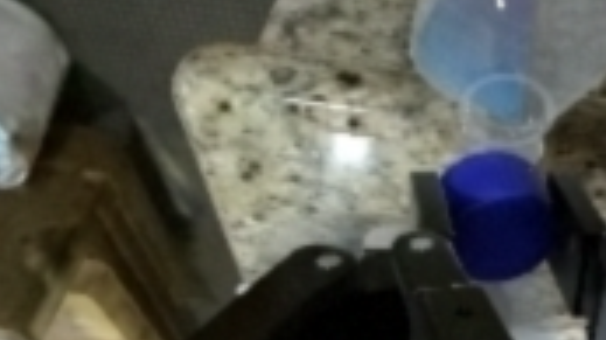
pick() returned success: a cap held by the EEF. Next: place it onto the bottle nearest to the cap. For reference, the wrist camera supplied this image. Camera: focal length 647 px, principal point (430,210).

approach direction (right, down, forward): [0.14, -0.81, 0.57]
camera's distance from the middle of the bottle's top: 19.8 cm
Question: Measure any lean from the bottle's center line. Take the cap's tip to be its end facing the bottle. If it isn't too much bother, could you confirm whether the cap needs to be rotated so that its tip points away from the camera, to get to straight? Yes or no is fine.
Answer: No
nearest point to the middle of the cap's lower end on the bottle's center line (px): (493,218)
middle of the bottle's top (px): (501,147)
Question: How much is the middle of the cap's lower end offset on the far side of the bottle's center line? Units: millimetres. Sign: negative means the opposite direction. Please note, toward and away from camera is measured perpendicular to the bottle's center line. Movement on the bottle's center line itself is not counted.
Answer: -9.0
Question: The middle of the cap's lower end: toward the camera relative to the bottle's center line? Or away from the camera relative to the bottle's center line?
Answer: toward
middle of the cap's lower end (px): (488,199)
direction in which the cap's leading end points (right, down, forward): [-0.06, -0.62, 0.78]
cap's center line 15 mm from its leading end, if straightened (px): (483,246)
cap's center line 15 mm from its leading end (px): (496,235)
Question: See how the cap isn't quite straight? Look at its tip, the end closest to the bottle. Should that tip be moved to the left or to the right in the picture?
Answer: Right
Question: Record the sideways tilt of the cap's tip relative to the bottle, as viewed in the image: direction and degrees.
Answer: Left, 11°
